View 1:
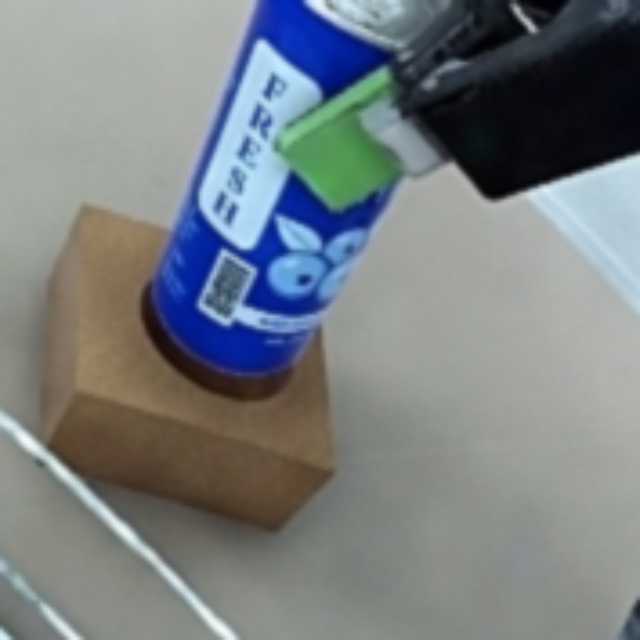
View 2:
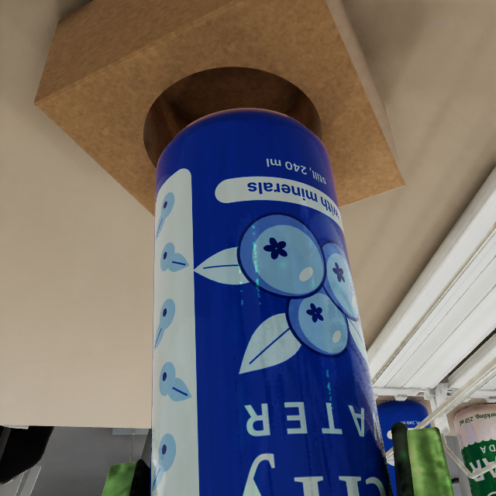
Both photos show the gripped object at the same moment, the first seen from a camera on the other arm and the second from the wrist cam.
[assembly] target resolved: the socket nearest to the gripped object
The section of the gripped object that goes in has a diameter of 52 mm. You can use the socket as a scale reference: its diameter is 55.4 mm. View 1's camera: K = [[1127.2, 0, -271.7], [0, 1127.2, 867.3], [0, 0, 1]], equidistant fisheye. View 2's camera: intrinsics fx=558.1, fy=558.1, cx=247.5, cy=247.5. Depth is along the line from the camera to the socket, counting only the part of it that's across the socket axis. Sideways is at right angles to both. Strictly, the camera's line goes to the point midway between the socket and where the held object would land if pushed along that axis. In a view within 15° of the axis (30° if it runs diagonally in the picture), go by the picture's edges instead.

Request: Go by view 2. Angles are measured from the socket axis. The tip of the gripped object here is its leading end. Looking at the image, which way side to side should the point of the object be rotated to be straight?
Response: Right
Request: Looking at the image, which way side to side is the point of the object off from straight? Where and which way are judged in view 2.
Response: Left
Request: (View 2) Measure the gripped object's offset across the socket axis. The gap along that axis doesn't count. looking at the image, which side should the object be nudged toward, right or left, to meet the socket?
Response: left
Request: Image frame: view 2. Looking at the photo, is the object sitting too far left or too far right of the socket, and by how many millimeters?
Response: Too far right, 2.6 mm
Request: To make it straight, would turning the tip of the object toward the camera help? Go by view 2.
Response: No
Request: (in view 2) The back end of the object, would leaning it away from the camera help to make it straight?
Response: No
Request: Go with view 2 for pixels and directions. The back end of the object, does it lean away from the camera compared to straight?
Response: Yes
